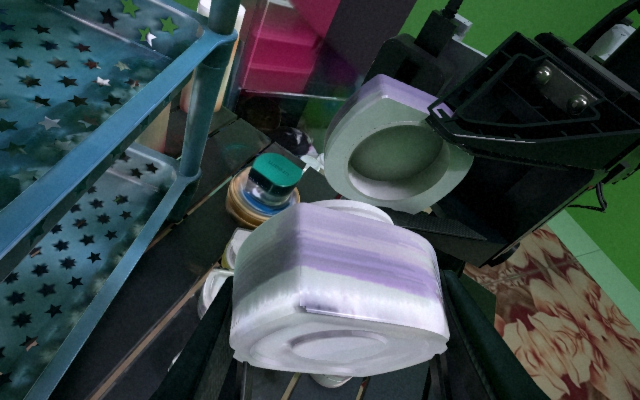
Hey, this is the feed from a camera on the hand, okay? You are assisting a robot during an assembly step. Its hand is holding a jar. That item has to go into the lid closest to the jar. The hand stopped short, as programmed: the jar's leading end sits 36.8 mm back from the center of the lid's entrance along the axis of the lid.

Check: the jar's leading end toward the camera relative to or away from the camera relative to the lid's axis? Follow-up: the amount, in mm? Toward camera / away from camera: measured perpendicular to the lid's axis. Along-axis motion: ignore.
Toward, 11.6 mm
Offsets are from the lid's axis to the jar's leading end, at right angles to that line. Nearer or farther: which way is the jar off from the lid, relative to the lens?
Nearer
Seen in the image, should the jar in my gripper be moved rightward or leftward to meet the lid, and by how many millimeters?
Rightward, 24.0 mm
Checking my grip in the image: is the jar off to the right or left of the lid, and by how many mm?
Left, 24.0 mm
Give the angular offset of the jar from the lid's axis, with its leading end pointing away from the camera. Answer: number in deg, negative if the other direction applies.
-5.8
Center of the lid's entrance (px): (398, 166)
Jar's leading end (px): (333, 235)
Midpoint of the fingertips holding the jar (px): (335, 290)
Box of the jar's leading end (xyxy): [273, 199, 394, 262]
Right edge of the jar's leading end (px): (394, 228)
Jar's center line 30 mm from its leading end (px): (338, 338)
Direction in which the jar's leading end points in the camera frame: [-0.02, -0.81, 0.59]
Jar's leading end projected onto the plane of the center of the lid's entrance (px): (330, 152)
